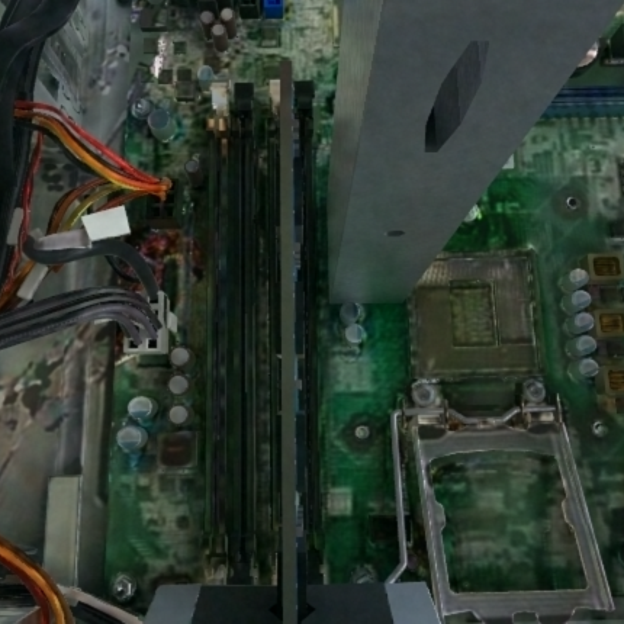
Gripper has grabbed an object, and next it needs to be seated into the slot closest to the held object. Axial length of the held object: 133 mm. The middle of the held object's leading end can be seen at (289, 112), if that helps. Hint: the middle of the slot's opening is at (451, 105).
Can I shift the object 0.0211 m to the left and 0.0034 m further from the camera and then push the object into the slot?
No. That move goes the wrong way. Swing the object's back end 4 deg nearer to the camera, pivoting on its leading end. Move the object 0.0211 m to the right and 0.0034 m further from the camera. Then push it straight in.
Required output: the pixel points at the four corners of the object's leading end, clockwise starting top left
(279, 60), (291, 60), (295, 150), (287, 150)
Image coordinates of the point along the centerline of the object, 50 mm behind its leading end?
(292, 517)
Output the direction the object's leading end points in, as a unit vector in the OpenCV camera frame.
[-0.01, -0.98, 0.18]
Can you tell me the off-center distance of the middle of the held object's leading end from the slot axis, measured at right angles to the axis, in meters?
0.0214 m
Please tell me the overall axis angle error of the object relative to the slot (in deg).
4 deg
